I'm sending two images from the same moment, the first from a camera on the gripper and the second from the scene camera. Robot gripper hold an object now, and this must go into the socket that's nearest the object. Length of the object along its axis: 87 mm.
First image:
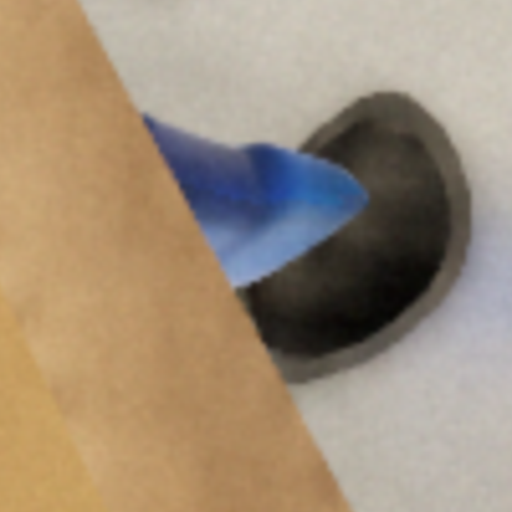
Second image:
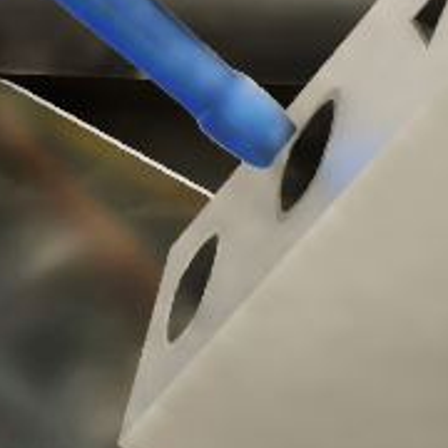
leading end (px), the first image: [308, 232]
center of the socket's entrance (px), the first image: [342, 242]
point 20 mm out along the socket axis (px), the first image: [21, 177]
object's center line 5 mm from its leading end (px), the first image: [250, 221]
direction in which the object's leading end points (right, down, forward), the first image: [0.60, 0.22, 0.77]
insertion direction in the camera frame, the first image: [0.74, 0.23, 0.63]
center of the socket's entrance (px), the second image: [305, 157]
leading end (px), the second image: [285, 152]
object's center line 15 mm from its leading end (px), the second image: [164, 51]
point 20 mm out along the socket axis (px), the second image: [120, 58]
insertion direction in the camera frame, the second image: [0.85, 0.45, 0.28]
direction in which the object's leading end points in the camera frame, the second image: [0.74, 0.62, 0.25]
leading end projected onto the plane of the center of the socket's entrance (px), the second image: [302, 162]
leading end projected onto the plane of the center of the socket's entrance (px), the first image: [335, 238]
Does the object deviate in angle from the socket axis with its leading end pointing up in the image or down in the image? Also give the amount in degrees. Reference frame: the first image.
0 degrees
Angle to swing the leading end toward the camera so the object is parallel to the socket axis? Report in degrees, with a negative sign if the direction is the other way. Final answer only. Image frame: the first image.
+12
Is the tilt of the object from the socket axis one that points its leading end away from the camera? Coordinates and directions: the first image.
yes
